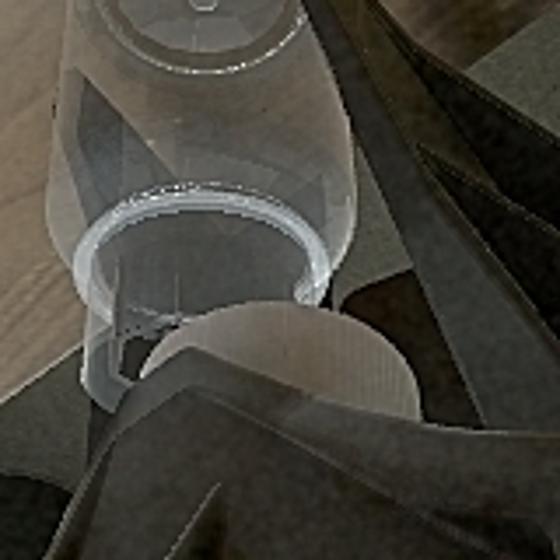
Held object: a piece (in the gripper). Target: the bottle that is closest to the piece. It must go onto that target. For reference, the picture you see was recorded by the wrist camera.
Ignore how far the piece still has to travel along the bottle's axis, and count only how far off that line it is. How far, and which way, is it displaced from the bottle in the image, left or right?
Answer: 10 mm right
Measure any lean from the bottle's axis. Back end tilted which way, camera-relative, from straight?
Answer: Toward the camera.
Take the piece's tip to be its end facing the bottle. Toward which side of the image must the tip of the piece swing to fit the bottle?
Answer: Left
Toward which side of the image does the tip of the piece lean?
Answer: Right
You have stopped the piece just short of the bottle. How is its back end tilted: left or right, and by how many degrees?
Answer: Left, 4°
